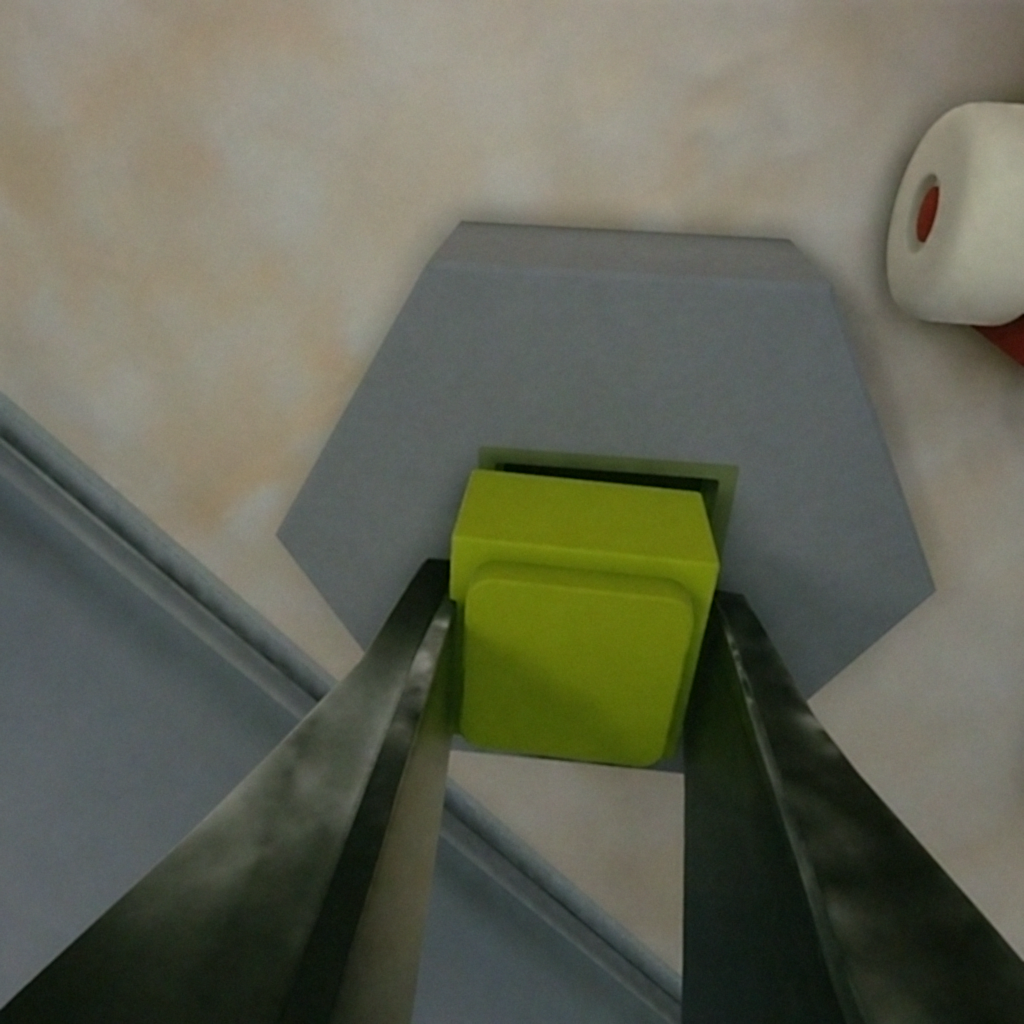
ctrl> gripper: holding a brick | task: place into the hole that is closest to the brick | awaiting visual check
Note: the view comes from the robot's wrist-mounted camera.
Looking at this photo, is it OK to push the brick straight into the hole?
Not yet. Move the brick 3.3 mm right and 1.6 mm to the far side. Then slide it straight in.
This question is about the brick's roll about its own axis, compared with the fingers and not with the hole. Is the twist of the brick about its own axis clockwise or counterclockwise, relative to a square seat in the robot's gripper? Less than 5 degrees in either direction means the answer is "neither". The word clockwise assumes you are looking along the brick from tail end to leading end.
neither
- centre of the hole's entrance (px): (596, 563)
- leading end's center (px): (574, 575)
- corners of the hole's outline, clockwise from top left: (494, 462), (720, 479), (687, 654), (490, 636)
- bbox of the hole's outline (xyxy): [490, 462, 720, 654]
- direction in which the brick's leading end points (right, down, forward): [0.09, -0.47, 0.88]
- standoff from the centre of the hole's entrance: 5.7 mm
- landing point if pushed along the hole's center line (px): (575, 554)
